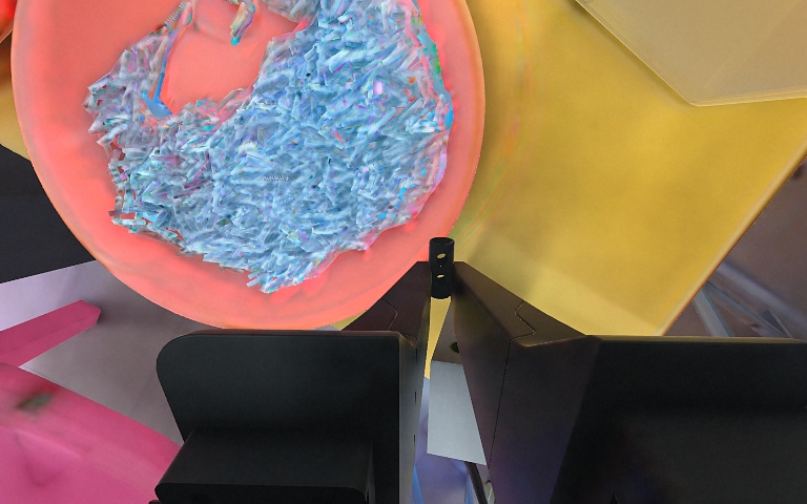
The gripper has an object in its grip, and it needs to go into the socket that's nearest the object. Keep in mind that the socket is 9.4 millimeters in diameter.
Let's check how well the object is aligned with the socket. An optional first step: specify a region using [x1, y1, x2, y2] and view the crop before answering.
[320, 180, 530, 390]
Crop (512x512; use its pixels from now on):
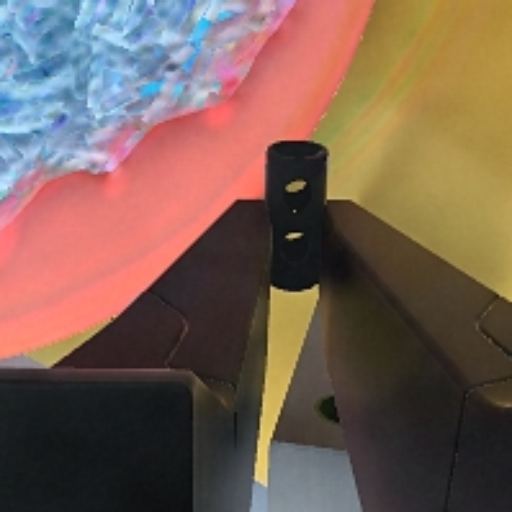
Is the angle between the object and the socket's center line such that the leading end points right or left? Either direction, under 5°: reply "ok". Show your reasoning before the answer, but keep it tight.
Leading end at [291, 279]
10 mm back along its center line: [294, 211]
If it were straight, that would be at [294, 207]
The difference has a component of 1.1 px right
At about 7.73 px/mm, that's 1.1 / 7.73 = 0.1 mm
Its back end leans asin(0.1 / 10) = 1° that way, so its leading end points left
Final answer: ok
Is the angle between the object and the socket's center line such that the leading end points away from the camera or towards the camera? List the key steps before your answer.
Leading end at [291, 279]
10 mm back along its center line: [294, 211]
If it were straight, that would be at [294, 207]
The difference has a component of 3.0 px towards the camera
At about 1.8 px/mm, that's 3.0 / 1.8 = 1.7 mm
Its back end leans asin(1.7 / 10) = 10° that way, so its leading end points away from the camera
Final answer: away
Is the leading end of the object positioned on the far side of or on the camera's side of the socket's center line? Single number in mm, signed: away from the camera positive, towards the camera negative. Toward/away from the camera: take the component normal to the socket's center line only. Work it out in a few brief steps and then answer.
Leading end at [291, 279], socket at [352, 410]
Gap along the axis ≈ 20.3 mm
Pushed straight in, it lands at [285, 419]
Its miss has a component of 15.1 px towards the camera
Scale that way ≈ 3.33 px/mm
Offset = 15.1 / 3.33 = 4.5 mm
Final answer: -4.5
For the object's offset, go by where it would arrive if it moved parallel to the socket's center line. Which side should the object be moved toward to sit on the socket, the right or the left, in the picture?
right
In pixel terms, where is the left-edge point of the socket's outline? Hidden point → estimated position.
[318, 407]
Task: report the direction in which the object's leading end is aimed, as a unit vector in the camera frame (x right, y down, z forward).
[0.00, 0.93, 0.36]
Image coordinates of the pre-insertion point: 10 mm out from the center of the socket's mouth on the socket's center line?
[356, 343]
